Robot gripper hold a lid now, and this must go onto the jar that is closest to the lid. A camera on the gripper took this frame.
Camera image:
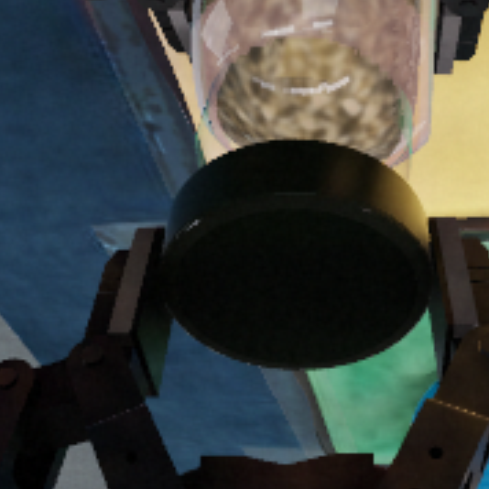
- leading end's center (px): (297, 239)
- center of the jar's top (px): (305, 135)
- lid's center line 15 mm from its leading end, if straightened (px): (289, 287)
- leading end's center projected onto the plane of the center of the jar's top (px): (314, 136)

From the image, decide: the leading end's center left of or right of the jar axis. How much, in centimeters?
right, 0.24 cm

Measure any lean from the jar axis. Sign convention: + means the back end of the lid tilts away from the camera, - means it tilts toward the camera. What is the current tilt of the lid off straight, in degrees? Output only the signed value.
-4

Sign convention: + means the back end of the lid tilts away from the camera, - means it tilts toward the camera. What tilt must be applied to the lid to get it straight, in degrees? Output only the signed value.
+4
